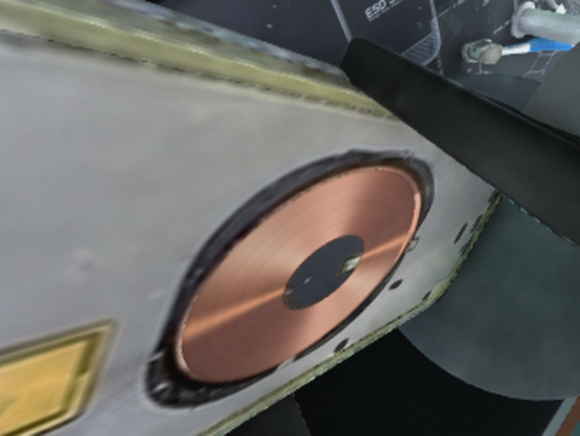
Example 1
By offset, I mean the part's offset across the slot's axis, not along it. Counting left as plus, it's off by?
-2.0 mm

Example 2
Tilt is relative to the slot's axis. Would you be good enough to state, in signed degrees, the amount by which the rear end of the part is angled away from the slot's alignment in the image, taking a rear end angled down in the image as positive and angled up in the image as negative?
-2°

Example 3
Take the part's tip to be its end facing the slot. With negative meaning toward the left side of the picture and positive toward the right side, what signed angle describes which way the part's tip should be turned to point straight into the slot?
-12°
